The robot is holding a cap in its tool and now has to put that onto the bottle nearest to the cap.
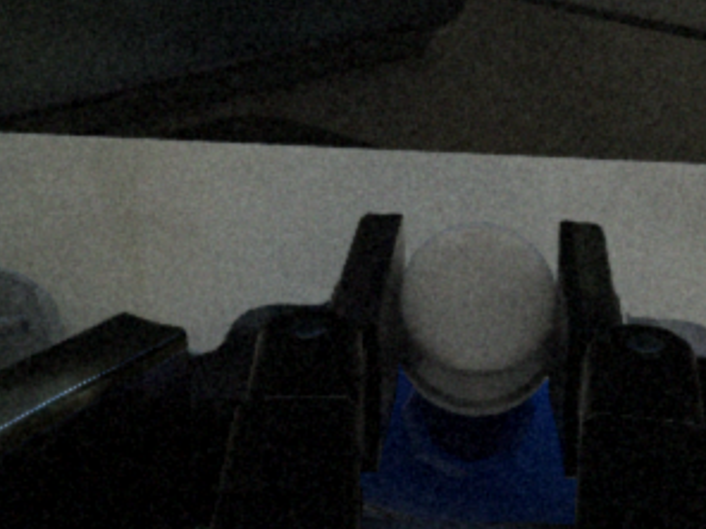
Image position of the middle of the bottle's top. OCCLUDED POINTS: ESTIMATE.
x=472, y=406
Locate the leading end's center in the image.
x=476, y=331
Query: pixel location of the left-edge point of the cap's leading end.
x=393, y=332
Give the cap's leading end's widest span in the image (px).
167
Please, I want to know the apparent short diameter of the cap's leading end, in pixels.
164
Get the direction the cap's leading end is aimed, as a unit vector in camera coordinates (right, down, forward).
[0.03, 0.40, 0.91]
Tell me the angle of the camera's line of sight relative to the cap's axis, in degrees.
12
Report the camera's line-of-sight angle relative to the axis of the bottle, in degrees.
9
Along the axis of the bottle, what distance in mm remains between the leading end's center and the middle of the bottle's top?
Can't tell exactly when looking along the axis: roughly 0 to 20 mm. A look from the side would settle it.
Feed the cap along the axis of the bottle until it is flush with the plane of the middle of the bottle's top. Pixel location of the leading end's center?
x=465, y=342
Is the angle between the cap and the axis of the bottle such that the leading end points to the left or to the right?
Right
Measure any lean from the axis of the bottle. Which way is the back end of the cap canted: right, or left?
It's canted left.
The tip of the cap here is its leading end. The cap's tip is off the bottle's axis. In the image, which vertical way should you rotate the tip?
Up
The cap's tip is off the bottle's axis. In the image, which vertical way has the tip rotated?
Down
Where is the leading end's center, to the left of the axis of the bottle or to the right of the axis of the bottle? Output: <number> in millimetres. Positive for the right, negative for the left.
-1.0
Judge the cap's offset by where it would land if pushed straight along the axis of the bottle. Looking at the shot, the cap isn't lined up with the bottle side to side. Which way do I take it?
Right
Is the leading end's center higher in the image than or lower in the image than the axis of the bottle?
Higher
